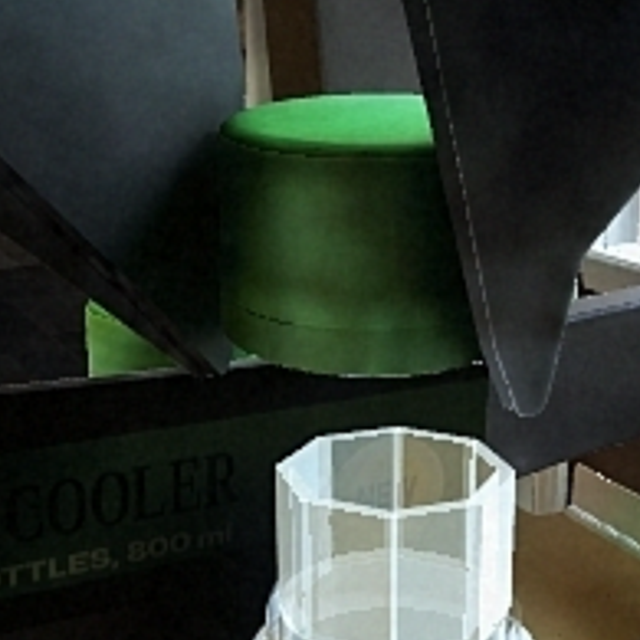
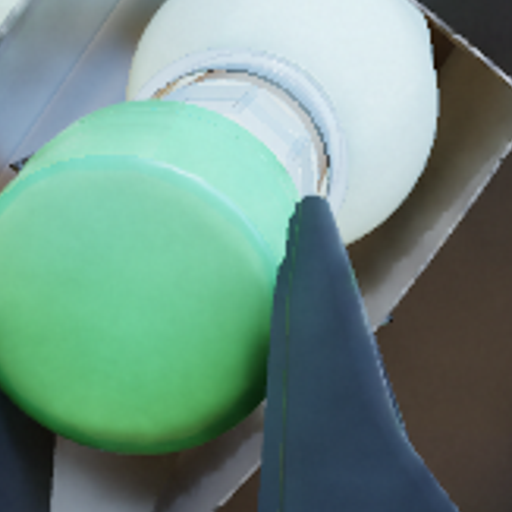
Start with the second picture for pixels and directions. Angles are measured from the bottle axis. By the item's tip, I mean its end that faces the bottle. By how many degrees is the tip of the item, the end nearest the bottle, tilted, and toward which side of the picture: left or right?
2° to the left
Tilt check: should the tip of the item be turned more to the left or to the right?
right
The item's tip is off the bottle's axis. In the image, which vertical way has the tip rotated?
Up
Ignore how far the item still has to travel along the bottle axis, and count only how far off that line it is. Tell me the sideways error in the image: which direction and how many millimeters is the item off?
Left, 1 mm
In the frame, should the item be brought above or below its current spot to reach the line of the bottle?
Above
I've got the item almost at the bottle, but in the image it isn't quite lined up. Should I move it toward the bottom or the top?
top
